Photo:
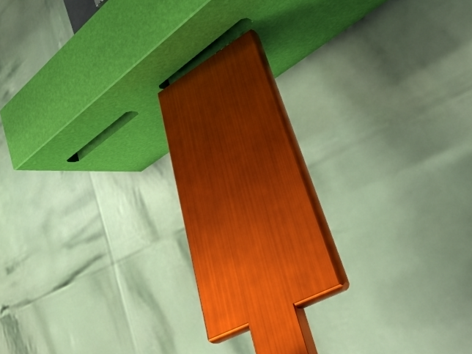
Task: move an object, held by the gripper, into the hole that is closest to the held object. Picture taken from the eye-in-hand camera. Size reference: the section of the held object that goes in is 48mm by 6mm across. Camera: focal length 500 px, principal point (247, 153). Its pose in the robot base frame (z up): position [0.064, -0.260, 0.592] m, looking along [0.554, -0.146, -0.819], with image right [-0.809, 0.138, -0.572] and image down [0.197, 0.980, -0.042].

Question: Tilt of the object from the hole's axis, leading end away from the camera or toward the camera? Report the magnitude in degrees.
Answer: away, 13°
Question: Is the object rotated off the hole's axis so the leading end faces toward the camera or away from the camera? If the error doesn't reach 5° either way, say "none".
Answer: away
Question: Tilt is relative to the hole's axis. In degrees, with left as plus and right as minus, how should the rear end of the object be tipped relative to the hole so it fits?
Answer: -4°
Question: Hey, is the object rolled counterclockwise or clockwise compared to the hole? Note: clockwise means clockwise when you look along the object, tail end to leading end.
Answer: clockwise
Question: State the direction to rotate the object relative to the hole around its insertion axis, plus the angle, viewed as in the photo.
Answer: counterclockwise, 8°
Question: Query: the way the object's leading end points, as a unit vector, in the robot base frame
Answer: [0.32, -0.92, -0.24]
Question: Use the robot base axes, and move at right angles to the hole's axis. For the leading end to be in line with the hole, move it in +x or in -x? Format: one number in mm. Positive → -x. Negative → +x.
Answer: 0
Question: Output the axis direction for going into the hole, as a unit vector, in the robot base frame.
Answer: [0.27, -0.96, 0.00]
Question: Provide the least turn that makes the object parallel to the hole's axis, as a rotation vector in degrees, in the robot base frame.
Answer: [-13, -4, -3]
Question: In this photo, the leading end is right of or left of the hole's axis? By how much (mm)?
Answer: 0 mm
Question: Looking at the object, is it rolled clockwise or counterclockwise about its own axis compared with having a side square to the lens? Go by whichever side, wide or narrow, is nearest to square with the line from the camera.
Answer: counterclockwise
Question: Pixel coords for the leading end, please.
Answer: (205, 63)
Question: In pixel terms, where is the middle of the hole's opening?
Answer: (203, 56)
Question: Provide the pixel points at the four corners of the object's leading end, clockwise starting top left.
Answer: (154, 92), (250, 25), (259, 33), (164, 97)
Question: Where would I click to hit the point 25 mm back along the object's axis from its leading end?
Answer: (219, 114)
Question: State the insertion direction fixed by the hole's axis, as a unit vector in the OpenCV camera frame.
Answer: [-0.35, -0.89, 0.29]
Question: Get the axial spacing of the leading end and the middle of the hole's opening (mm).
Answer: 3 mm
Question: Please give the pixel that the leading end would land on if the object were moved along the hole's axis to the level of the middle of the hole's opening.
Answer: (202, 56)
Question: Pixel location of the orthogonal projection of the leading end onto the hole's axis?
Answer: (206, 63)
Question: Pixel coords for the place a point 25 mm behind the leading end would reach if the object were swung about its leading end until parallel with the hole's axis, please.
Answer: (227, 119)
